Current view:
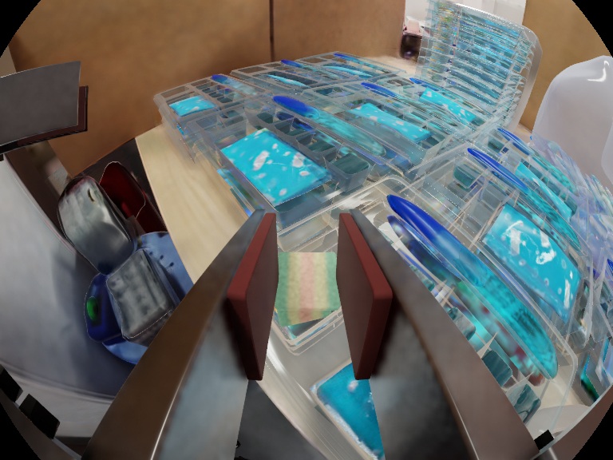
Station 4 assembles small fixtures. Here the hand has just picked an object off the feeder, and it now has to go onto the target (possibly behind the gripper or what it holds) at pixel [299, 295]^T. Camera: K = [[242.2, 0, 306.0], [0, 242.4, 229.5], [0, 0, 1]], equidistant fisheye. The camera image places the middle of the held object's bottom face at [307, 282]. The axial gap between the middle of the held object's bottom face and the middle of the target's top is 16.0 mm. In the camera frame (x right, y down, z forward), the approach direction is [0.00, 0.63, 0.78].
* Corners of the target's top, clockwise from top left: [269, 277], [317, 267], [332, 313], [279, 326]
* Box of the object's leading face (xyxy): [275, 255, 339, 311]
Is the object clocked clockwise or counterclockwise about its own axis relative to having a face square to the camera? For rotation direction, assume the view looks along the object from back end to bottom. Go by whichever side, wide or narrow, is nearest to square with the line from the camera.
Counterclockwise
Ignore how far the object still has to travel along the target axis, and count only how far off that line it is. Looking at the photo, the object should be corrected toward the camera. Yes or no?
No
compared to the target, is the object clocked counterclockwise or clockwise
clockwise
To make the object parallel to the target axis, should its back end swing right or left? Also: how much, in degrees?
0 degrees
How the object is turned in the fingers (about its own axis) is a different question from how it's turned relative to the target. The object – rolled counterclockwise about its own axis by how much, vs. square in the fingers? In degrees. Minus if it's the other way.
0
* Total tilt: 0 degrees
